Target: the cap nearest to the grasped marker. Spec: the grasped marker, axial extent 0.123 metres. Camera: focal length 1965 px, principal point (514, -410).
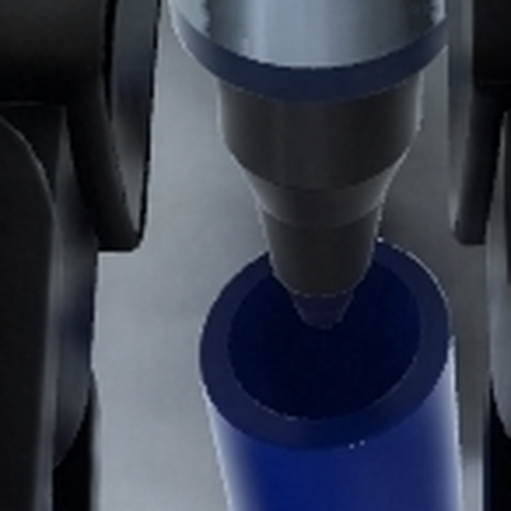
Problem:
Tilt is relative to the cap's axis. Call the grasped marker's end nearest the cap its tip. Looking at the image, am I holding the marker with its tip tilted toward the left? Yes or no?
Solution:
Yes
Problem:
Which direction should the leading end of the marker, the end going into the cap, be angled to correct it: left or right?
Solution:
right
